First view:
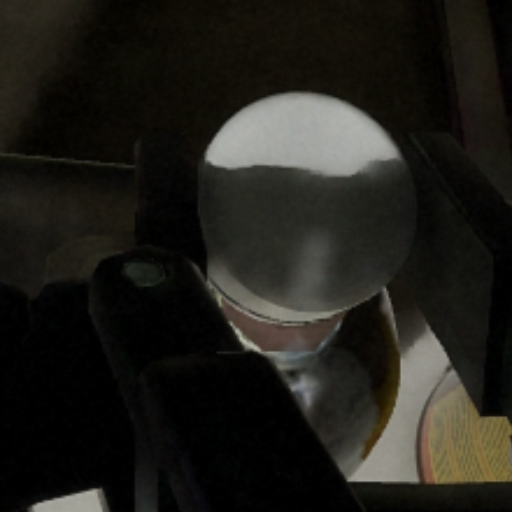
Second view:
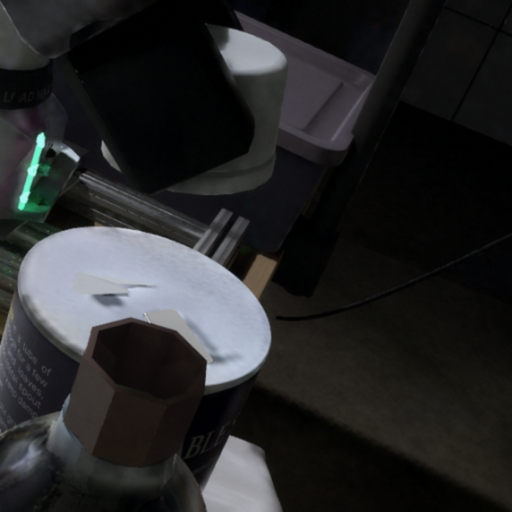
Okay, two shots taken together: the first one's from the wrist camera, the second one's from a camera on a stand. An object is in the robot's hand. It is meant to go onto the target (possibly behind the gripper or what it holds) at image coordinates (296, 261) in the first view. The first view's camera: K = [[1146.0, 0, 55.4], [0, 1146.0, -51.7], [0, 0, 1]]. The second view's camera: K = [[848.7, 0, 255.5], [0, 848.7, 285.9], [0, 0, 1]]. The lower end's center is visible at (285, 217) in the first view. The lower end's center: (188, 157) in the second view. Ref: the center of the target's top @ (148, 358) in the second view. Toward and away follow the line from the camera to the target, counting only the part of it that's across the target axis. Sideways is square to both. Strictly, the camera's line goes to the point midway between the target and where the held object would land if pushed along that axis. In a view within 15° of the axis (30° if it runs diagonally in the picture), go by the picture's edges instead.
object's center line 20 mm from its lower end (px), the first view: (311, 198)
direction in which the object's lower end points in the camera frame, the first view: [0.01, 0.35, 0.94]
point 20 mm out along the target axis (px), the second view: (179, 275)
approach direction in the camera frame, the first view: [0.01, 0.53, 0.84]
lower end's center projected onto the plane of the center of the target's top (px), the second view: (128, 324)
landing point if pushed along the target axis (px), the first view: (250, 290)
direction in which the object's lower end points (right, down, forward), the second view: [-0.15, 0.84, 0.51]
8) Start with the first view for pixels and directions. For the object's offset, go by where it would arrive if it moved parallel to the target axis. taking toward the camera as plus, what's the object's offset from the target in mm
+9.1 mm
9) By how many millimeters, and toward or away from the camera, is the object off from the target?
9.1 mm toward the camera.
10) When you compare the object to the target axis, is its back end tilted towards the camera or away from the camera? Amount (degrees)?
towards, 10°
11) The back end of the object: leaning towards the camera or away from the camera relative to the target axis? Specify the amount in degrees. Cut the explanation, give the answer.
towards, 10°
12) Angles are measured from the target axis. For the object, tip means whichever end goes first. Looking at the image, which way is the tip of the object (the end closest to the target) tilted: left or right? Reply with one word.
left
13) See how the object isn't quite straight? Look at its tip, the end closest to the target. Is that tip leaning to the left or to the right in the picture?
Left
